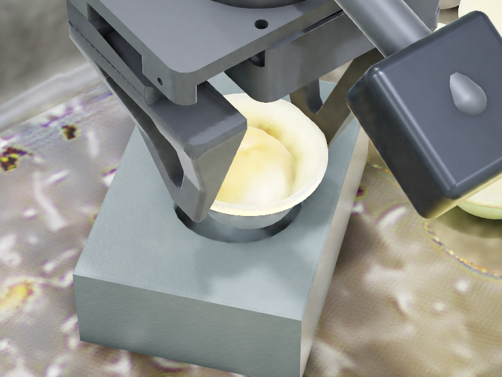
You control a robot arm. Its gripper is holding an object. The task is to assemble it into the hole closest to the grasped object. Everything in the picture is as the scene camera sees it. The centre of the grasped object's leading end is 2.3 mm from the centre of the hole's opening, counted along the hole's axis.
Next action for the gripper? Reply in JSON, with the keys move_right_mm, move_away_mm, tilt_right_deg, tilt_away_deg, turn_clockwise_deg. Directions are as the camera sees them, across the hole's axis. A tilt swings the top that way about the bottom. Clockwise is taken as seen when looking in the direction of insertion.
{"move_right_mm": -3.4, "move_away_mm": 3.2, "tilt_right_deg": -1, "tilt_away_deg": 1, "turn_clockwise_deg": 0}
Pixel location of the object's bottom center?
(247, 194)
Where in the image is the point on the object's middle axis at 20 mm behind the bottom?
(248, 154)
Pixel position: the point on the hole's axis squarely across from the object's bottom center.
(237, 187)
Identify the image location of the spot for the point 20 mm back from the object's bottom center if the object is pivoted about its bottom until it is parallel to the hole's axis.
(247, 154)
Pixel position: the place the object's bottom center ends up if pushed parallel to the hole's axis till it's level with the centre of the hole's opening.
(247, 198)
